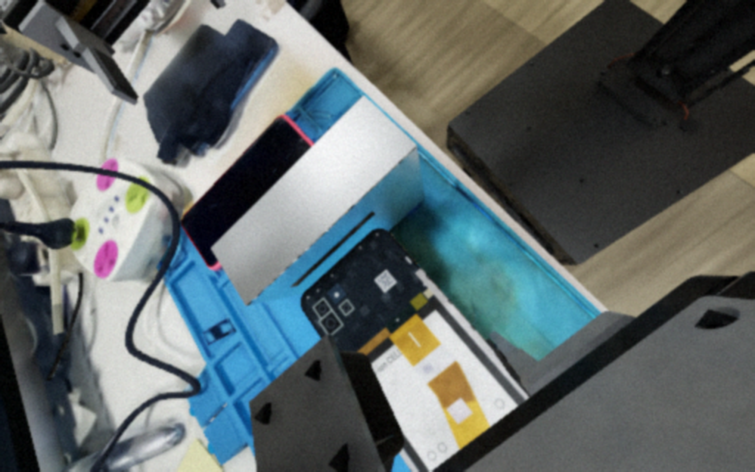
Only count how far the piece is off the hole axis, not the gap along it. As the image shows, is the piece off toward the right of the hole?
No
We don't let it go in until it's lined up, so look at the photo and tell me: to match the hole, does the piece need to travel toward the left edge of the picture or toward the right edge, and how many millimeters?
Toward the right edge, 1.6 mm
